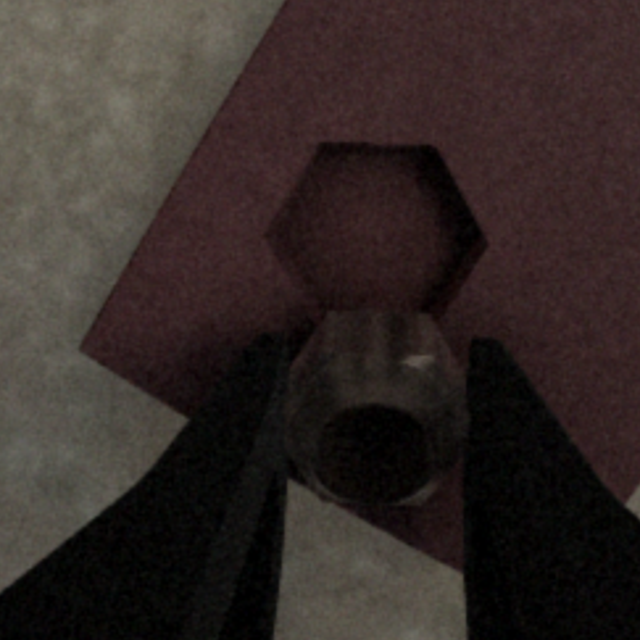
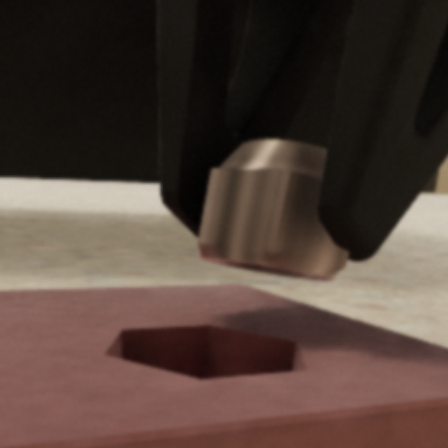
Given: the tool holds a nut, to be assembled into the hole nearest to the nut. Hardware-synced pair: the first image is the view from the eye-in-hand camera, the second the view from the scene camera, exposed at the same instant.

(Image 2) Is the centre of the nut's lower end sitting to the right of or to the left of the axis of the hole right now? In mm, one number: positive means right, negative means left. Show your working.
Leading end at (265, 269), hole at (205, 347)
Gap along the axis ≈ 8.4 mm
Pushed straight in, it lands at (259, 329)
Its miss has a component of 51.8 px right
Scale that way ≈ 7.57 px/mm
Offset = 51.8 / 7.57 = 6.8 mm
Final answer: 6.8
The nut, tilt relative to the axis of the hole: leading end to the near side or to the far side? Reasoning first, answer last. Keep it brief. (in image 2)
If it were straight, the nut would be seen about 83° from end-on
It's seen about 94° from end-on
Its rear end leans 94 - 83 = 11° to the far side, so its leading end points to the near side
Final answer: near side
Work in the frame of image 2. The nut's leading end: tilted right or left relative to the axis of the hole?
left
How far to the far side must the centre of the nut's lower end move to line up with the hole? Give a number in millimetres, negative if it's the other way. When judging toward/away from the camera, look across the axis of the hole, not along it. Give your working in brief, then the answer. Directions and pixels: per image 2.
Leading end at (265, 269), hole at (205, 347)
Gap along the axis ≈ 8.4 mm
Pushed straight in, it lands at (259, 329)
Its miss has a component of 22.4 px to the far side
Scale that way ≈ 1.69 px/mm
Offset = 22.4 / 1.69 = 13.3 mm
Final answer: -13.3
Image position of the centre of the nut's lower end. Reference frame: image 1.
(376, 380)
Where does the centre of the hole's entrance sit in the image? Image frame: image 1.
(376, 240)
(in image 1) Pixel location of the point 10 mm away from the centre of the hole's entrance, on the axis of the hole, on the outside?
(376, 256)
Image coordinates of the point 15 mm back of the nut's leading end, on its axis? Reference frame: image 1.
(374, 453)
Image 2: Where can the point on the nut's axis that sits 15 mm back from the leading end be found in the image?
(288, 157)
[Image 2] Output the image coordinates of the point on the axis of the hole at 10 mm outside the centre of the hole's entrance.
(211, 266)
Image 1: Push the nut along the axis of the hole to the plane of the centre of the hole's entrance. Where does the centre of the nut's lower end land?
(376, 359)
